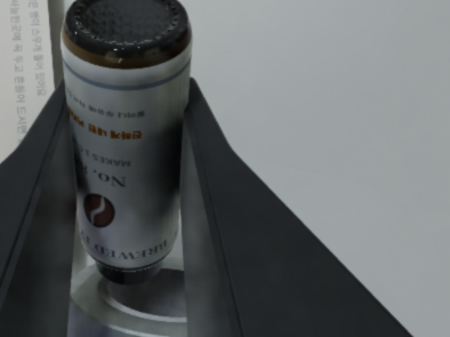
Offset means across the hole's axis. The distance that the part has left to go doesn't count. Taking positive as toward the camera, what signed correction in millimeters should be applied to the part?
+5.9 mm
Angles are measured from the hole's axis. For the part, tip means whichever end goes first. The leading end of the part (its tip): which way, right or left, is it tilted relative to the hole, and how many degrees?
Right, 2°
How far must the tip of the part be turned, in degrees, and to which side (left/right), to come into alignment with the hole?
2 degrees, left
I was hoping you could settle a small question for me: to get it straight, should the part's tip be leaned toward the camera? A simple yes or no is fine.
Yes
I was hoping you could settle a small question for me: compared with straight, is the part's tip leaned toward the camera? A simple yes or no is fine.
No
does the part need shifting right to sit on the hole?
yes
